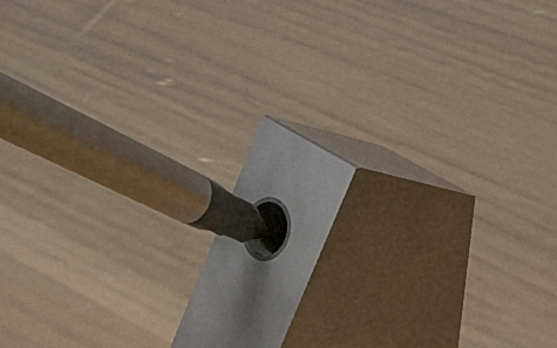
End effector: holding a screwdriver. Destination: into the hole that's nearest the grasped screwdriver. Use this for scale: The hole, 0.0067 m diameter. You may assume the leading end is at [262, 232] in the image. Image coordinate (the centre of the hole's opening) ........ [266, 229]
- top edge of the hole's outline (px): [271, 201]
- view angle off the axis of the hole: 42°
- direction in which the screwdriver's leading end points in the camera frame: [0.57, 0.17, 0.80]
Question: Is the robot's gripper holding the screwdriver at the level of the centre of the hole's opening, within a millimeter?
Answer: yes
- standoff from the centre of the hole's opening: 0.2 mm
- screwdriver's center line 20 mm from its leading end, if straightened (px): [144, 210]
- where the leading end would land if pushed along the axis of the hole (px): [263, 232]
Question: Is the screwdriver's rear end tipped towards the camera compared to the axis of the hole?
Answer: yes
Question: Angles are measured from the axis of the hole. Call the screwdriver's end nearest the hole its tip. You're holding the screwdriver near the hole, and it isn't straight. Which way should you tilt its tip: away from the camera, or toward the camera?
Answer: toward
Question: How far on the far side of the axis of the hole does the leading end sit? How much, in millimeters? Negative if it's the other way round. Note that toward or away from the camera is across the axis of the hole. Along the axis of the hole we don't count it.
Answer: 0.4
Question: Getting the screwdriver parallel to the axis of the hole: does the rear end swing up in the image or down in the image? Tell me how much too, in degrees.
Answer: 9° down
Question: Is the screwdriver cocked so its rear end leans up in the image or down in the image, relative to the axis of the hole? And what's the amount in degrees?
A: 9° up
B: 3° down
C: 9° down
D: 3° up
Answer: A
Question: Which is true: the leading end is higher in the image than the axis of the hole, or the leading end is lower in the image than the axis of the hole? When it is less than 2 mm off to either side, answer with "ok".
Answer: ok
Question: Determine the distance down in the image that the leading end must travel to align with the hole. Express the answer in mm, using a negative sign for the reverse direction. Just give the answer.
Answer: -0.5
